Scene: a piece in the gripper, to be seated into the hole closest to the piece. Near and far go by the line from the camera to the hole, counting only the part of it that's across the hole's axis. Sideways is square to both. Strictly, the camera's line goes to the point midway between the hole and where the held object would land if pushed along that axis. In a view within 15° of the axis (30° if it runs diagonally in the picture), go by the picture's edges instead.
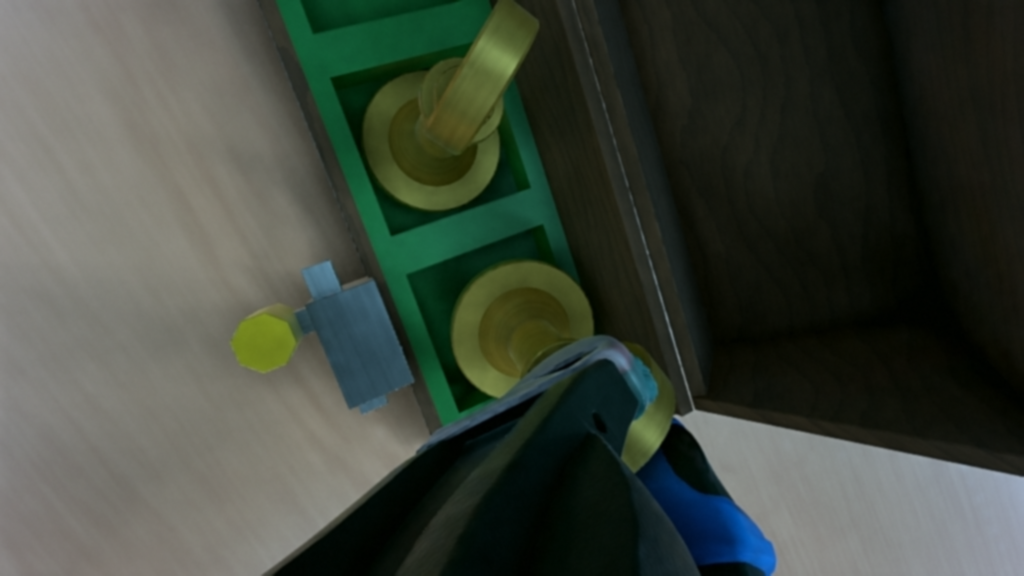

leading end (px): x=520, y=327
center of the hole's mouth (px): x=501, y=317
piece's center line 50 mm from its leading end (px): x=574, y=394
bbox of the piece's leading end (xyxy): [450, 258, 587, 394]
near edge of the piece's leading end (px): x=456, y=299
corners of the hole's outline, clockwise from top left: x=404, y=274, x=543, y=222, x=587, y=355, x=458, y=414
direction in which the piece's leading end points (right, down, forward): [-0.18, -0.17, 0.97]
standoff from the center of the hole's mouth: 5.8 mm
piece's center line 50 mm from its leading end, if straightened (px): x=605, y=365
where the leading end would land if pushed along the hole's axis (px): x=514, y=325
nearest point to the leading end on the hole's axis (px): x=507, y=319
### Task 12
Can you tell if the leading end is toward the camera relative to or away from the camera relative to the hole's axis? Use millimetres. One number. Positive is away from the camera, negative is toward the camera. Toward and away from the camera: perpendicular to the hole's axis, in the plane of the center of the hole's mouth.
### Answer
4.6
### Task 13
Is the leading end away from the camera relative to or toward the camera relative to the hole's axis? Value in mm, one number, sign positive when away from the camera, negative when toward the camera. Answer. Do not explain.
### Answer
4.6
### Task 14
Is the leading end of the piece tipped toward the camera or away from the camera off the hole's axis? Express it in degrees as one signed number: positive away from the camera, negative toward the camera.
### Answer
4
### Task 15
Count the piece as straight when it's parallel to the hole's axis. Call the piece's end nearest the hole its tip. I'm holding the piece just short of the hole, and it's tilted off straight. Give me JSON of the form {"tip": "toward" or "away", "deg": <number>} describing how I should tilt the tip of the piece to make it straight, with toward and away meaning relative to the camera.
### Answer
{"tip": "toward", "deg": 4}
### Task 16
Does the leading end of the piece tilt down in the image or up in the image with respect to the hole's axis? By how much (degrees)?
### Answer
up, 8°
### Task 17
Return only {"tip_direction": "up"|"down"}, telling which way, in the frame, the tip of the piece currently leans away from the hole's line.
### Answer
{"tip_direction": "up"}
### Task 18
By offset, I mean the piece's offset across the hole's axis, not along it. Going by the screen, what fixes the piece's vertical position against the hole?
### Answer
Bring it higher
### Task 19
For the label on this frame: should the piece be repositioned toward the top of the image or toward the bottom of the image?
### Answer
Top
